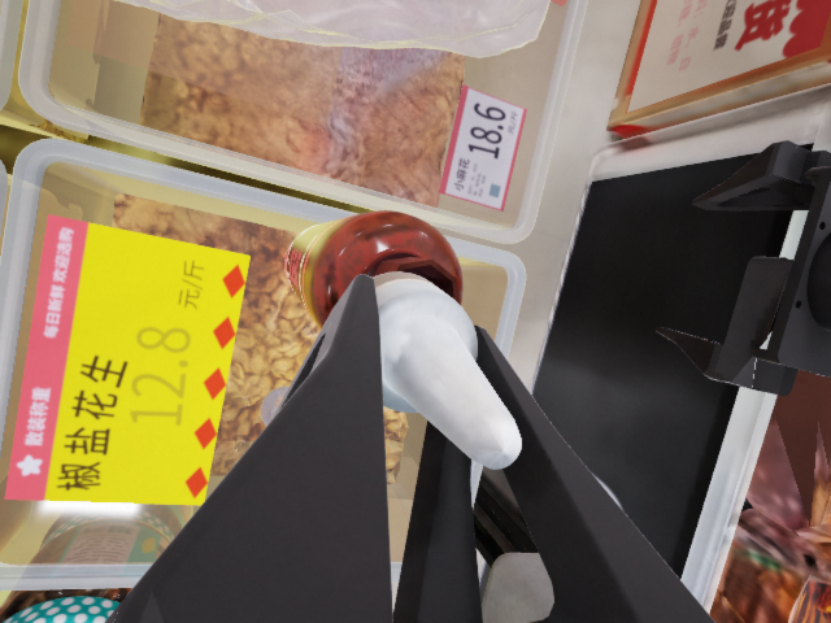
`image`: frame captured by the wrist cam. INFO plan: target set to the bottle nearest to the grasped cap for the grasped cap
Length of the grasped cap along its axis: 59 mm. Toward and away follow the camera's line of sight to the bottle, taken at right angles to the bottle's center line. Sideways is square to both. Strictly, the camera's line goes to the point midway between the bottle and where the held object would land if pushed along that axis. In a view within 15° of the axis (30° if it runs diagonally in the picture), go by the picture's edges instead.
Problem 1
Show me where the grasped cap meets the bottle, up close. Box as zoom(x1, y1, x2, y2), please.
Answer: zoom(240, 120, 580, 460)
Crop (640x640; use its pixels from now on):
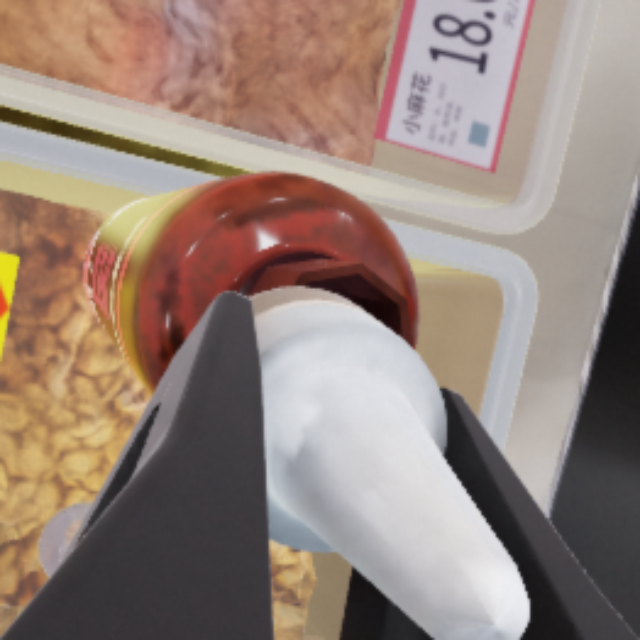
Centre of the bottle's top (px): [341, 343]
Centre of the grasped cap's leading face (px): [291, 390]
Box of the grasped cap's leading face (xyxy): [185, 285, 391, 488]
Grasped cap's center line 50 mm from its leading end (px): [444, 568]
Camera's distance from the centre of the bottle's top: 12.3 cm
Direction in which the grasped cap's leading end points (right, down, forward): [-0.28, -0.25, 0.93]
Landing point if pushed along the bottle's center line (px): [281, 384]
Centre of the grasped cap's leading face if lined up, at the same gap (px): [353, 347]
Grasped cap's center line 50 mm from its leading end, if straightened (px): [468, 501]
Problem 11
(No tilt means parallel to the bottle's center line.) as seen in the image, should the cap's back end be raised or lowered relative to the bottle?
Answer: it should be raised.
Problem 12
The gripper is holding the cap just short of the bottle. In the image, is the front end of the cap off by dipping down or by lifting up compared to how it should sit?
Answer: up
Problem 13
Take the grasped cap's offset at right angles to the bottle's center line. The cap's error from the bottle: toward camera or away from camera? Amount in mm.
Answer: Toward camera, 5.3 mm.
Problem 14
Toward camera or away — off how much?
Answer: 5.3 mm toward the camera.
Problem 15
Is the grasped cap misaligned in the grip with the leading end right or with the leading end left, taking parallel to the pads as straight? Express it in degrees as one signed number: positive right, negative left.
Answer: -1
